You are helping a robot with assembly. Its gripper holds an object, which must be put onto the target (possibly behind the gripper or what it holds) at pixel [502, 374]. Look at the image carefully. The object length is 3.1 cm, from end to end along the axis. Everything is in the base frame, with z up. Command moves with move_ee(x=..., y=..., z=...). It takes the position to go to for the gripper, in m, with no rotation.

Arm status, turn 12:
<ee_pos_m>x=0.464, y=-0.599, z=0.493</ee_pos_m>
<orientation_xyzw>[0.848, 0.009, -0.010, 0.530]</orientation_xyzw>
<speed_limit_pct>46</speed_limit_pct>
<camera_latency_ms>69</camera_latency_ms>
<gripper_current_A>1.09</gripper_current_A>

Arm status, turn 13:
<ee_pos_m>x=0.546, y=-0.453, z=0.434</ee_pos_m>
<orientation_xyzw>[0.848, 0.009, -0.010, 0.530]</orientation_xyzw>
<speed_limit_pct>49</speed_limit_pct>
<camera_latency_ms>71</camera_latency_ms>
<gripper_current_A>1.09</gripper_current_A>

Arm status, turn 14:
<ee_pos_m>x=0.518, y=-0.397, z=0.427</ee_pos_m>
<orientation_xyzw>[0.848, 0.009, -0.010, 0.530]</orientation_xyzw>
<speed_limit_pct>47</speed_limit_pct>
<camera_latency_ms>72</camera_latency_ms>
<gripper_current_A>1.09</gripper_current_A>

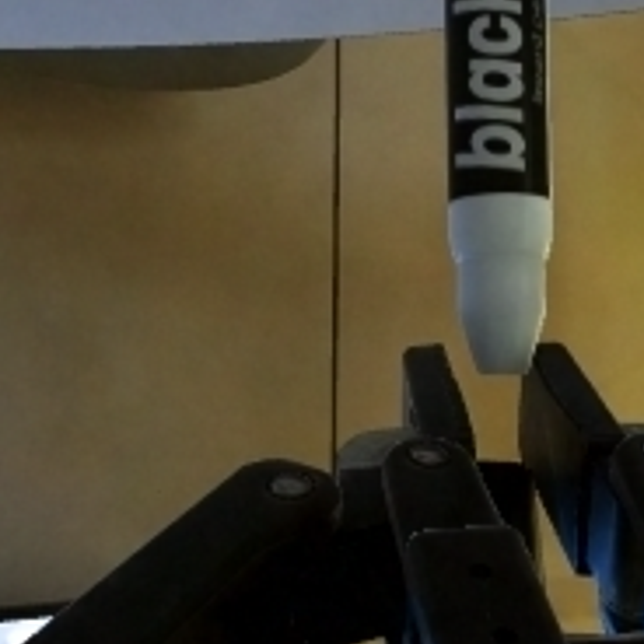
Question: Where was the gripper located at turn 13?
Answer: x=0.546, y=-0.453, z=0.434
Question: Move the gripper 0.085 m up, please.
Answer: move_ee(x=0.518, y=-0.397, z=0.512)
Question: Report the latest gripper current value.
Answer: 1.09 A
